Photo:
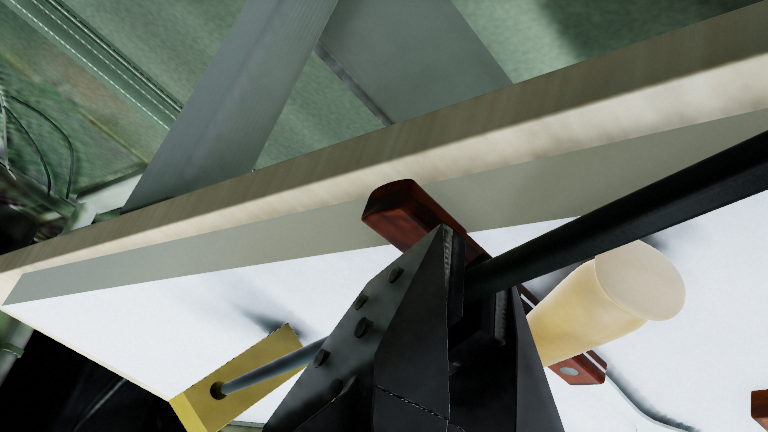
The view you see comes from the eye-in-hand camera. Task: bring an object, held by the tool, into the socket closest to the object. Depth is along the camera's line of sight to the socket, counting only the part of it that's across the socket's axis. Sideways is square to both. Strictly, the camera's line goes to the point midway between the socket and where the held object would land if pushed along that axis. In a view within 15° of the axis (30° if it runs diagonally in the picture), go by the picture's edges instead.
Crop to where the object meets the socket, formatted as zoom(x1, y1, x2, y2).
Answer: zoom(160, 330, 260, 430)
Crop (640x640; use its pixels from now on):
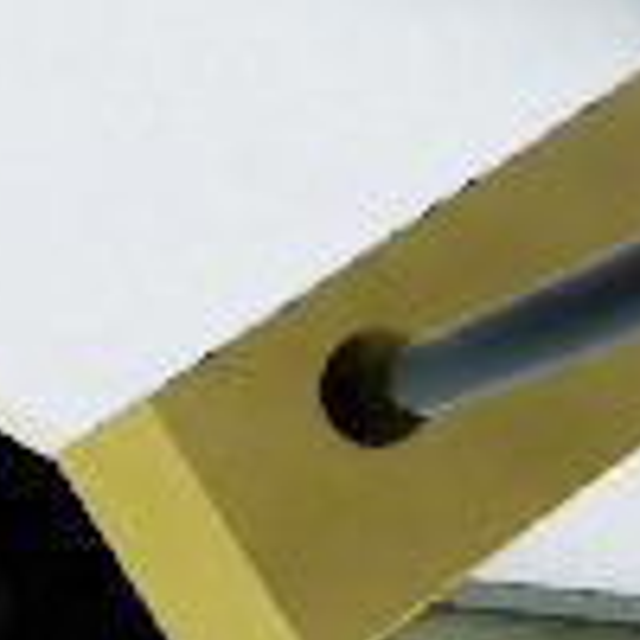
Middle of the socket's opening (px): [377, 387]
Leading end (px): [418, 380]
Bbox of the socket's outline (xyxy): [319, 328, 435, 447]
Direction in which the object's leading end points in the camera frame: [-0.53, 0.34, 0.78]
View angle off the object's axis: 22°
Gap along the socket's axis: 14 mm
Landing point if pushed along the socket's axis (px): [348, 417]
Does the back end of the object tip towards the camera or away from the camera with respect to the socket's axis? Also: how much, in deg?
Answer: Away, 4°
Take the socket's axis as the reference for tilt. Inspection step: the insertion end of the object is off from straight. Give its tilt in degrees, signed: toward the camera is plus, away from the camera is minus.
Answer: 4°
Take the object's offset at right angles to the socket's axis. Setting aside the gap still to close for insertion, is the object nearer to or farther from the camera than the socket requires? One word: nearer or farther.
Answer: nearer
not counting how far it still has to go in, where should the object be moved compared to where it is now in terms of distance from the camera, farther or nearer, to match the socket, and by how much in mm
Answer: farther, 2 mm
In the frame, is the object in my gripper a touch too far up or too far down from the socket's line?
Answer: down
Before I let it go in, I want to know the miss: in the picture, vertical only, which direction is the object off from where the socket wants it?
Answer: Down
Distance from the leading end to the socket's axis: 2 mm
